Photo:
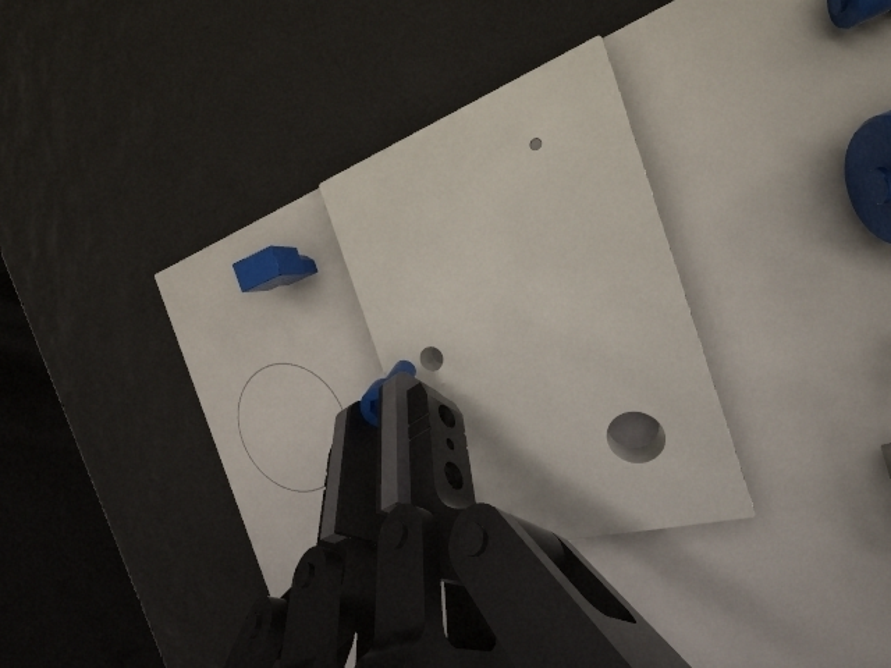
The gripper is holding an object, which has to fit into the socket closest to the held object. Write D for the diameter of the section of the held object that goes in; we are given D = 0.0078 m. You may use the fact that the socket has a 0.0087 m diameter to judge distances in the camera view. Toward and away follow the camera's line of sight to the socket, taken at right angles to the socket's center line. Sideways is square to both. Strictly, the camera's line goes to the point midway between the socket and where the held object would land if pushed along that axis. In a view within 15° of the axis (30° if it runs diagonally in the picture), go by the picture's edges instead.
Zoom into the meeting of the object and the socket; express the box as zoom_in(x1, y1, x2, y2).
zoom_in(340, 320, 480, 460)
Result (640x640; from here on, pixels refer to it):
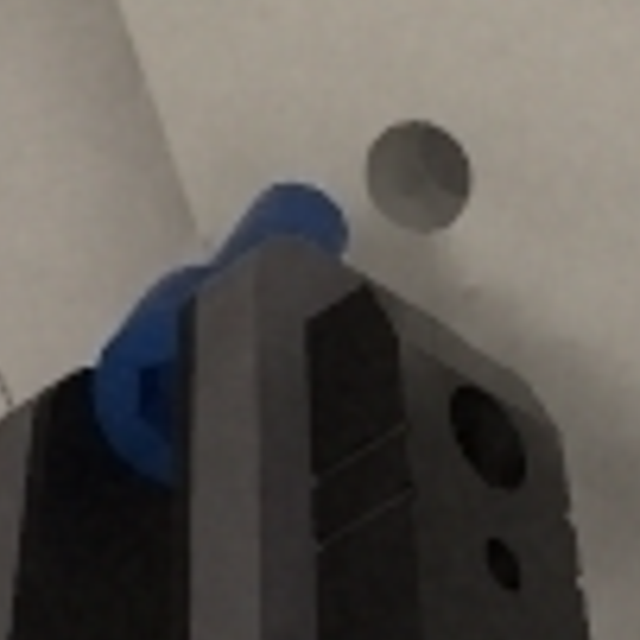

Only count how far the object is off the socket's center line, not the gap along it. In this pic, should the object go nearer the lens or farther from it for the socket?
Nearer

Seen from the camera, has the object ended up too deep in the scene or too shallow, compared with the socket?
Too deep

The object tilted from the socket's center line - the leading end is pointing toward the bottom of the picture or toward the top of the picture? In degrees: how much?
Unclear from this view: somewhere between 40.0° up and 2.0° up. A closer look or another angle would help.

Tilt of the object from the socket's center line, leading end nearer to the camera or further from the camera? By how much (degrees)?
Can't tell exactly from this view: probably between 12.0° nearer and 25.0° further. A closer look or another angle would help.

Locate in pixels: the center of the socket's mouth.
[416, 178]

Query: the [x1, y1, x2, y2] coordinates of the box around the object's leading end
[248, 179, 349, 275]

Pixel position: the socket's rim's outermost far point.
[372, 202]

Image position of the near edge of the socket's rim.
[462, 153]

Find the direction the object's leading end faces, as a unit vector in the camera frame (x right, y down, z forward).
[0.17, -0.33, 0.93]
